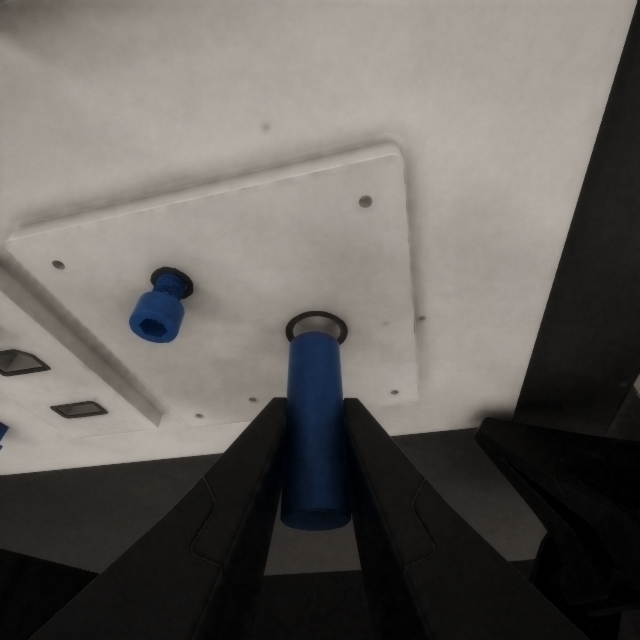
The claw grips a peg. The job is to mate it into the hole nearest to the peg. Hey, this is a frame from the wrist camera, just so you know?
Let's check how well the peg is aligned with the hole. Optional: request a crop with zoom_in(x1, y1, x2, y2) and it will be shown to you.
zoom_in(130, 200, 450, 520)
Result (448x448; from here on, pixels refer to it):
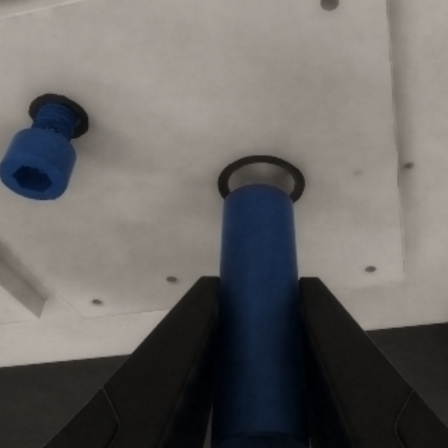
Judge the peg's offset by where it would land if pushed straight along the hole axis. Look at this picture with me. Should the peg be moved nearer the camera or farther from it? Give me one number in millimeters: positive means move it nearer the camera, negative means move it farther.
-5 mm
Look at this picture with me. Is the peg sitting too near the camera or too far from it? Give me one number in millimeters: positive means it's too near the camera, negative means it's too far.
+5 mm
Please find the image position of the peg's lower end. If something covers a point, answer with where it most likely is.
(258, 205)
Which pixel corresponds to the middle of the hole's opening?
(261, 185)
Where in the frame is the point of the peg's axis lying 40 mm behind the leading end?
(257, 383)
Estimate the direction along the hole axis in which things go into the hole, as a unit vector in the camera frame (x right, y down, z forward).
[0.00, -0.73, 0.69]
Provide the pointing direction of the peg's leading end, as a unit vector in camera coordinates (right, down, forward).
[-0.01, -0.72, 0.69]
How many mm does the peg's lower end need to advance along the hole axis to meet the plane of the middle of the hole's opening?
11 mm
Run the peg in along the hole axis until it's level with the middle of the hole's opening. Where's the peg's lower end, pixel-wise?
(258, 171)
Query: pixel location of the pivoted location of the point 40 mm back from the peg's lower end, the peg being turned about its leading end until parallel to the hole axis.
(255, 383)
